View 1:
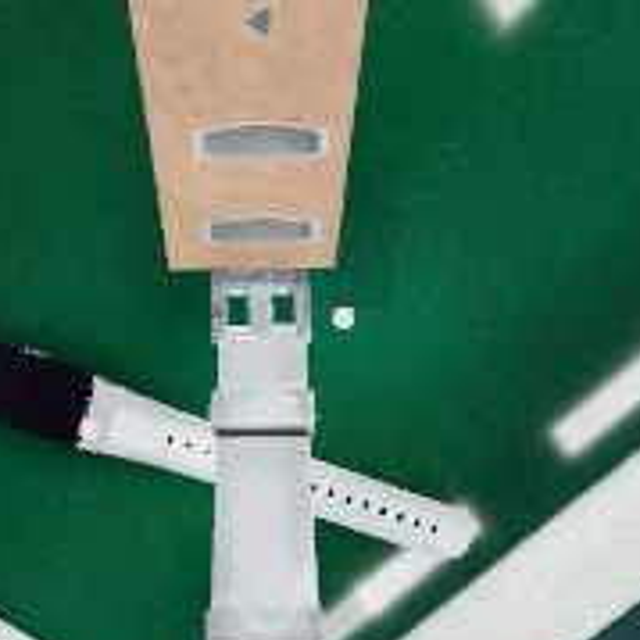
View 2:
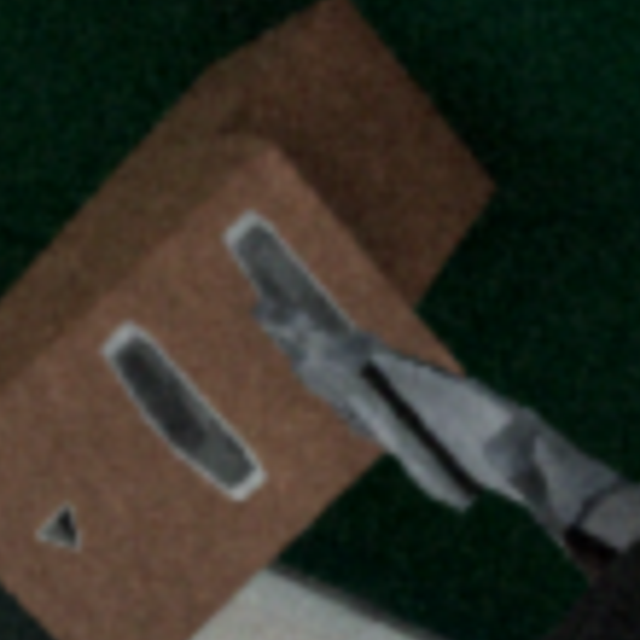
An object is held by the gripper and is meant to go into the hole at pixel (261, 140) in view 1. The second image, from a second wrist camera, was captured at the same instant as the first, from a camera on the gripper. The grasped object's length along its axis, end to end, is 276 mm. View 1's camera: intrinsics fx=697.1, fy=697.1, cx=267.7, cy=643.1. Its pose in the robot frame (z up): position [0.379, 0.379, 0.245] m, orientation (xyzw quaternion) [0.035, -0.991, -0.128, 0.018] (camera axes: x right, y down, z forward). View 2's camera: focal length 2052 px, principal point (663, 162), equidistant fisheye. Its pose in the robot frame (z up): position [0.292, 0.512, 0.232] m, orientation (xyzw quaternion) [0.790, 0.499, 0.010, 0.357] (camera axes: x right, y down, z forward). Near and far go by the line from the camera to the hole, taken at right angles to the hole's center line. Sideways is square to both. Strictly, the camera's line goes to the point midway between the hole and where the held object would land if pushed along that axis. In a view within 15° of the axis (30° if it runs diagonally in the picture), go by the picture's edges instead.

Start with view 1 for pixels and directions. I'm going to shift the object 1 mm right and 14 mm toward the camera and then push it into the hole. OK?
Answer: Yes. It's already straight, so go ahead.
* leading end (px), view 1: (259, 270)
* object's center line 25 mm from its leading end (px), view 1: (258, 367)
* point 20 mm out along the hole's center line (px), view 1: (263, 217)
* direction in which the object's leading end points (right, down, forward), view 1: [0.00, -0.95, 0.31]
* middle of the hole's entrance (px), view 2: (181, 416)
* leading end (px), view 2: (306, 367)
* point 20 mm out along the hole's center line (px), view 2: (221, 443)
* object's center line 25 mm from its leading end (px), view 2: (377, 404)
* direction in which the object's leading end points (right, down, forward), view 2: [-0.46, -0.07, 0.88]
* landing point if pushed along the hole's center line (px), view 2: (263, 347)
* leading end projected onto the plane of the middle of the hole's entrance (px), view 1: (257, 202)
